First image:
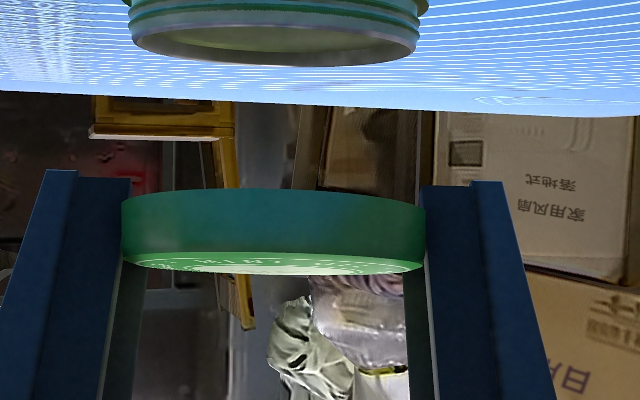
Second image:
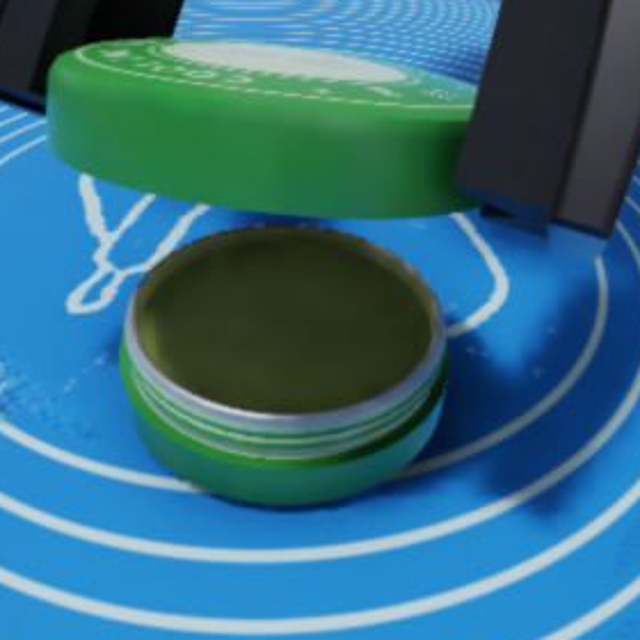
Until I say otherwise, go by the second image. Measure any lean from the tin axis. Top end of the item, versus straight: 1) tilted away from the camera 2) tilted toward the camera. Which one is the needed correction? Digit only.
2

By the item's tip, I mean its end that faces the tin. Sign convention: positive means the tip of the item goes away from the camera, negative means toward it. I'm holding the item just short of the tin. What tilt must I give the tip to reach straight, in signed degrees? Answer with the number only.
11

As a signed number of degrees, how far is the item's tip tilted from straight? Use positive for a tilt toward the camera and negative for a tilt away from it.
+11°

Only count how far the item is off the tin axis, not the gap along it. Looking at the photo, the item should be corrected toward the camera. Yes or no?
No

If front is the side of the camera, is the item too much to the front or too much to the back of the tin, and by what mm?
Too much to the front, 4 mm.

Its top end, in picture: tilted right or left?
right

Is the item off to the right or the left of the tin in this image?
The left

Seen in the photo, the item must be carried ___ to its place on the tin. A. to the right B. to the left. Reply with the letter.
A

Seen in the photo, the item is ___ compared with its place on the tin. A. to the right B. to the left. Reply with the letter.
B
